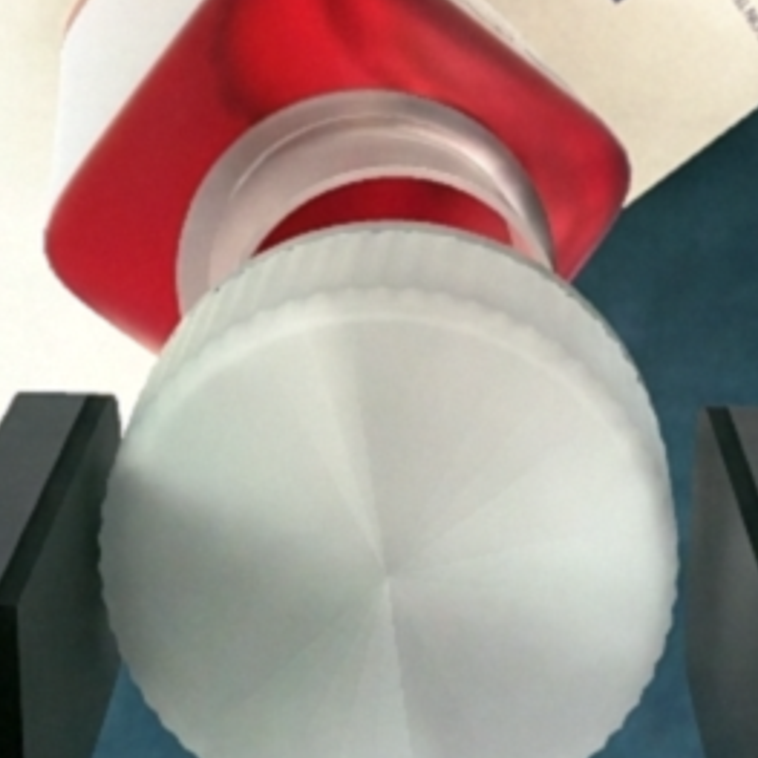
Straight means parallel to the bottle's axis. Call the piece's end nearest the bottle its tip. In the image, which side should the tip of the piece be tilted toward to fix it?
Left
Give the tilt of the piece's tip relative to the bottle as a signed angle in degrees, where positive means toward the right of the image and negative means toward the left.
+8°
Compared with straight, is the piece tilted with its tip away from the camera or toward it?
It's tilted with its tip away from the camera.
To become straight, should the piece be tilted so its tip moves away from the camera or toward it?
It should be tilted so its tip moves toward the camera.
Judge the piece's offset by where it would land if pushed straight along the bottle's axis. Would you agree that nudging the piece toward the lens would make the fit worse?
Yes
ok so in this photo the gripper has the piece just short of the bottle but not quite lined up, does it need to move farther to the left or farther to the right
farther to the right
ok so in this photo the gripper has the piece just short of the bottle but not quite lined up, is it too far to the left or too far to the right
too far to the left
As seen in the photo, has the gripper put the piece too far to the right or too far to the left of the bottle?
It has put it too far to the left.
